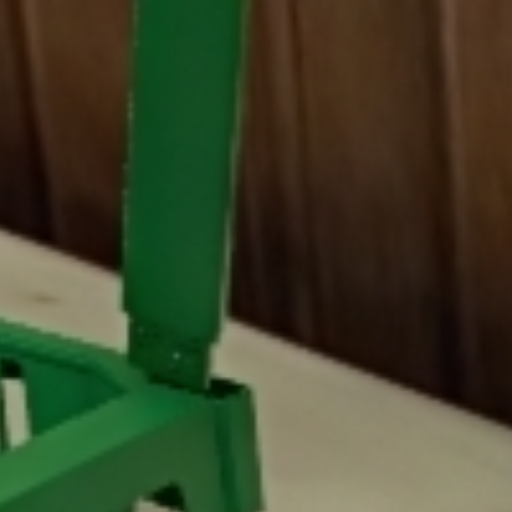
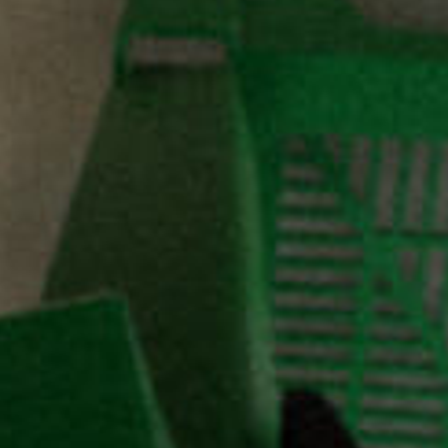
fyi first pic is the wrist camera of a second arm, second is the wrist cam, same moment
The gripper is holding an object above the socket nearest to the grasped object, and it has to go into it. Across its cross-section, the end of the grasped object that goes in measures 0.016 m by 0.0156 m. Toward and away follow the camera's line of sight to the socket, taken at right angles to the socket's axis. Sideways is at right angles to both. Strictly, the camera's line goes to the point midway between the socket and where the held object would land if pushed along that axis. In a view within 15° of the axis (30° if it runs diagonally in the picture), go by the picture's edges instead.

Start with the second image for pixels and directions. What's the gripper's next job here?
Tilt the object's back end 11° farther from the camera, pivoting on its leading end. Roll it 16° clockwise, as seen from its back end. Shift the object 2 mm left and 4 mm closer to the camera. Then push it straight in.
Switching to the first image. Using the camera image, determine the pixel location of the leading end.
(169, 368)
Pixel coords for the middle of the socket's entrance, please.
(195, 382)
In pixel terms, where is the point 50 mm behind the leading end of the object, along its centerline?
(185, 125)
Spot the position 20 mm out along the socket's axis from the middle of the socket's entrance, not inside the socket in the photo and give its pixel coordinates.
(183, 282)
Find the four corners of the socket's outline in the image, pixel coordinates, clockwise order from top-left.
(142, 379), (172, 365), (247, 385), (219, 399)
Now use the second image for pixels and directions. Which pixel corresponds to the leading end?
(185, 119)
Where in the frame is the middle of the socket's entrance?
(174, 86)
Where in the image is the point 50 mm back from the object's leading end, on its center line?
(175, 232)
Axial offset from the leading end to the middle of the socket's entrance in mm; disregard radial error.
2 mm
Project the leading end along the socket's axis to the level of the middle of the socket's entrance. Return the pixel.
(185, 113)
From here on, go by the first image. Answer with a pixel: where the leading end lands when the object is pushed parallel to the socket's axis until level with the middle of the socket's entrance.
(171, 378)
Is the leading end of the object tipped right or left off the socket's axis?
Left
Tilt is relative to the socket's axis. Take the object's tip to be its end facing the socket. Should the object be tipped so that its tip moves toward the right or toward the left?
Its tip should move toward the right.
